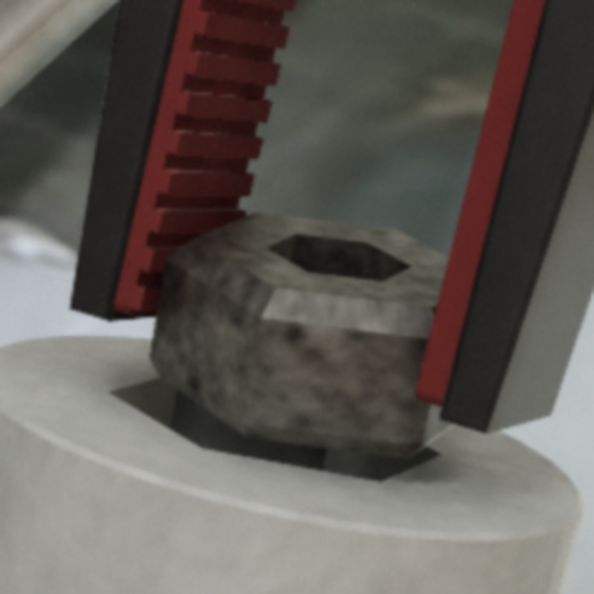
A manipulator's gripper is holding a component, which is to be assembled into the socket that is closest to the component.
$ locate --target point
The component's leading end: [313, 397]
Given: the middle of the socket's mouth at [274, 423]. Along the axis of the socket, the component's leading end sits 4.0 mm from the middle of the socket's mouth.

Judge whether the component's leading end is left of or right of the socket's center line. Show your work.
Leading end at [313, 397], socket at [274, 423]
Gap along the axis ≈ 4.0 mm
Pushed straight in, it lands at [305, 433]
Its miss has a component of 32.2 px right
Scale that way ≈ 9.66 px/mm
Offset = 32.2 / 9.66 = 3.3 mm
So: right
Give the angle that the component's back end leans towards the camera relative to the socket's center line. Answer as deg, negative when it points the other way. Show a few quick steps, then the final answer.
Leading end at [313, 397]
10 mm back along its center line: [329, 307]
If it were straight, that would be at [334, 305]
The difference has a component of 2.2 px towards the camera
At about 1.79 px/mm, that's 2.2 / 1.79 = 1.2 mm
Its back end leans asin(1.2 / 10) = 7° that way, so its leading end points away from the camera
So: +7
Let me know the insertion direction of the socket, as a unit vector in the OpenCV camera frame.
[-0.17, 0.96, 0.21]
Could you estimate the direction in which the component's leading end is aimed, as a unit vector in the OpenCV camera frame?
[-0.11, 0.94, 0.32]
